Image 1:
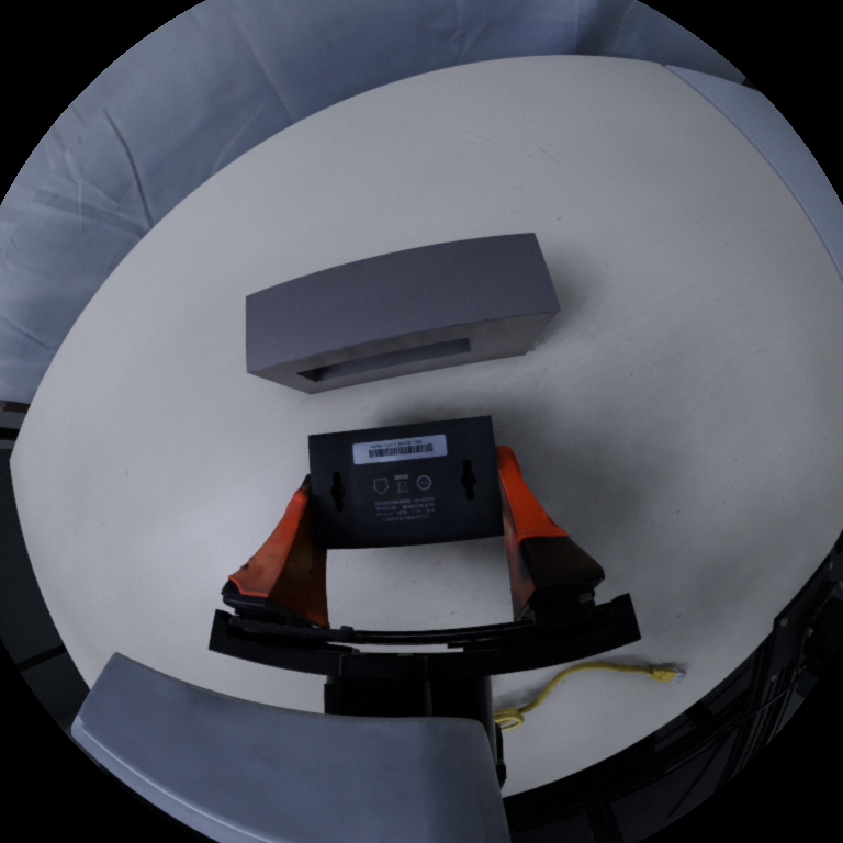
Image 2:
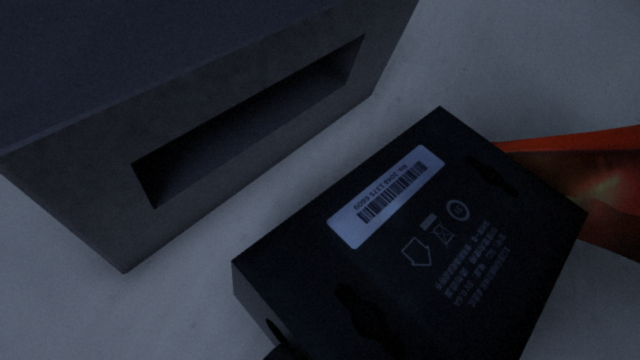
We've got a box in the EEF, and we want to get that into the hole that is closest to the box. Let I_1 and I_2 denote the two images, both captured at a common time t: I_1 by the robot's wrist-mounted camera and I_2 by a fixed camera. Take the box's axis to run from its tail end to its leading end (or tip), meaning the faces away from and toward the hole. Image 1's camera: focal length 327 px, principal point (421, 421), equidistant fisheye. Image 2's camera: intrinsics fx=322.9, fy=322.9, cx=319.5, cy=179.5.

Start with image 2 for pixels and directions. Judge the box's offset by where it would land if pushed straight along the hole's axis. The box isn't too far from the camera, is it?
Yes, it is.
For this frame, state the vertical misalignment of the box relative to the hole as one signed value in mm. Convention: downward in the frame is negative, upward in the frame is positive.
-0.7 mm
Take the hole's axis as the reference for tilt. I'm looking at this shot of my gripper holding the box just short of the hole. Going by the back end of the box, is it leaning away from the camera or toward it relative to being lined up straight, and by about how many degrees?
Toward the camera, 6°
